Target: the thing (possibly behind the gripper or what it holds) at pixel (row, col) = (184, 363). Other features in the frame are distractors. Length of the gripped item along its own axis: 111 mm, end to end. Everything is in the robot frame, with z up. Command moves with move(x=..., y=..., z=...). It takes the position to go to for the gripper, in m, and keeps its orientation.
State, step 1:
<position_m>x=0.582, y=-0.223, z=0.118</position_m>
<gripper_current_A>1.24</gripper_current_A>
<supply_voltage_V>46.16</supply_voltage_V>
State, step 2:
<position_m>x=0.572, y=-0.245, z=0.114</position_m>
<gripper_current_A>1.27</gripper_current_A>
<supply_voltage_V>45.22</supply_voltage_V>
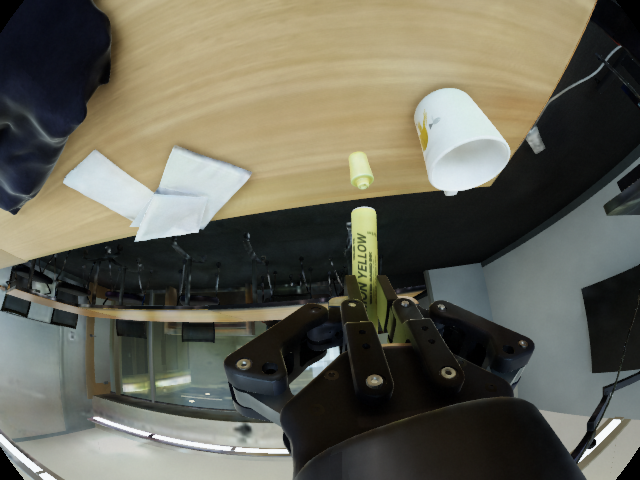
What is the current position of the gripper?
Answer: x=0.572, y=-0.245, z=0.114

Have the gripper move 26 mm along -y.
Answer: move(x=0.572, y=-0.271, z=0.114)
